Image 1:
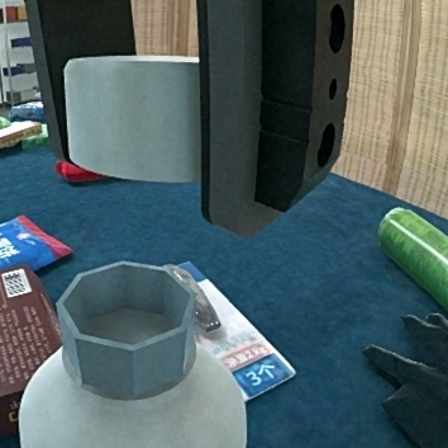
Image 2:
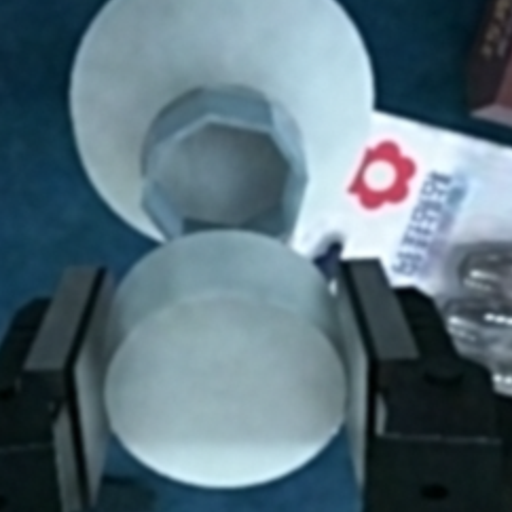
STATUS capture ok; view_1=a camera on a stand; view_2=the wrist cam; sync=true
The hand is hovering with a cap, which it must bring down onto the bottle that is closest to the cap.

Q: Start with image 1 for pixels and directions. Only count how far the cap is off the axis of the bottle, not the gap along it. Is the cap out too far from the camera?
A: Yes

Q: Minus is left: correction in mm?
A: -7.7 mm

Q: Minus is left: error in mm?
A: 7.7 mm

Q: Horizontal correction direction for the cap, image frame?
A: left
